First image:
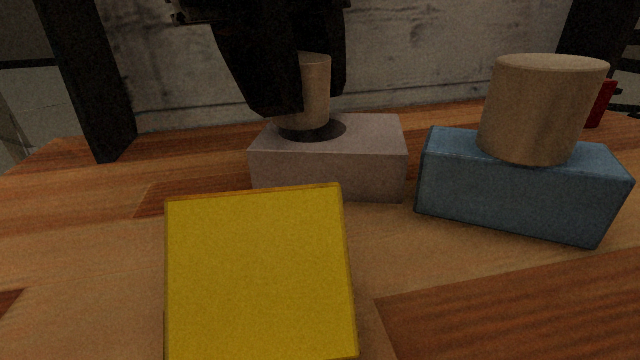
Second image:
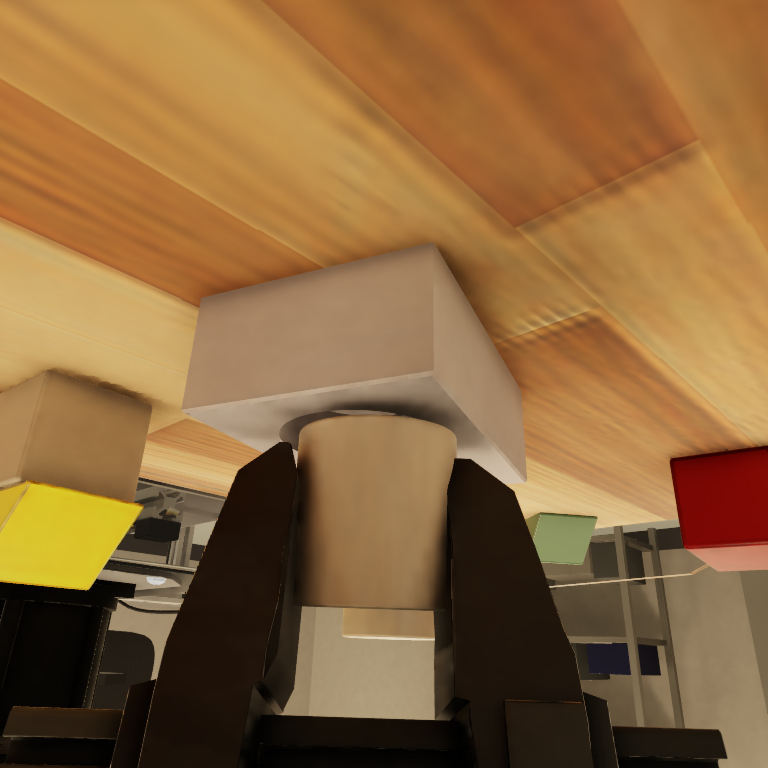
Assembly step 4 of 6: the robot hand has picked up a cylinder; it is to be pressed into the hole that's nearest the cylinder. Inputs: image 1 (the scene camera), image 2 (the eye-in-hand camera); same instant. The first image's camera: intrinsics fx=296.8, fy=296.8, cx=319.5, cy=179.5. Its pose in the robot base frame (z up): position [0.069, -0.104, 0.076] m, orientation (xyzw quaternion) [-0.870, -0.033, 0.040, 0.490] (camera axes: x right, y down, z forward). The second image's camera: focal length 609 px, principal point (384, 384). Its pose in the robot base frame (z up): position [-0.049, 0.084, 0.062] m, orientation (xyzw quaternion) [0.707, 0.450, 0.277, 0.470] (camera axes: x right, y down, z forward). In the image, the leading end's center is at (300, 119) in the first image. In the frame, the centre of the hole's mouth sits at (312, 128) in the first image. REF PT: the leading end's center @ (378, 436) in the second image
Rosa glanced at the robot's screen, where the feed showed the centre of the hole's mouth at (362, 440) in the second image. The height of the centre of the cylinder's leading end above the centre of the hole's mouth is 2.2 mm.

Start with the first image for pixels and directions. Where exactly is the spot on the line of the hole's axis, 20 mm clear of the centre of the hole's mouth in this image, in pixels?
(309, 85)
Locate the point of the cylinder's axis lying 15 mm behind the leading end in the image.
(299, 88)
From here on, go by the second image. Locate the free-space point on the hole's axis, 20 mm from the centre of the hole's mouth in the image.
(357, 543)
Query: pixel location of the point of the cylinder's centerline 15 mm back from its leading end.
(375, 520)
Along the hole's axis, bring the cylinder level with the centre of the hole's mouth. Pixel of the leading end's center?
(378, 424)
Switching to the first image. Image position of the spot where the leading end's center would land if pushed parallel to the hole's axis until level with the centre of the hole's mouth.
(300, 123)
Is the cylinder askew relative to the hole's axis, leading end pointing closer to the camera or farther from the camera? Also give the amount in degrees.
2.4 deg farther
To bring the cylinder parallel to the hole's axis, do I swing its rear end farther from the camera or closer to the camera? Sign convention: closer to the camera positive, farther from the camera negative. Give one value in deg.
-2.4
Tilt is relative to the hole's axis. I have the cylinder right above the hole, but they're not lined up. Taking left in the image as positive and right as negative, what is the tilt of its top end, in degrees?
-3.3°
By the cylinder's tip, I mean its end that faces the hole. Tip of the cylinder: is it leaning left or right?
Left.
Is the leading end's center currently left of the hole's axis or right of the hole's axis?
Left
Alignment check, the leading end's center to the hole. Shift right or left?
Right
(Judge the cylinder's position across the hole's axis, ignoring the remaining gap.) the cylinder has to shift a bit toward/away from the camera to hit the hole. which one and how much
toward, 8 mm
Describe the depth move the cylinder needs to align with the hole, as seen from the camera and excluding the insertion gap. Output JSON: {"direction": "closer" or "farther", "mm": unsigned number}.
{"direction": "closer", "mm": 8}
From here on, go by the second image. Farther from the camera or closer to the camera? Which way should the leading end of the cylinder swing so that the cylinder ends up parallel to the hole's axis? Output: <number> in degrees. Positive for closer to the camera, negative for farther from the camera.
-4.0
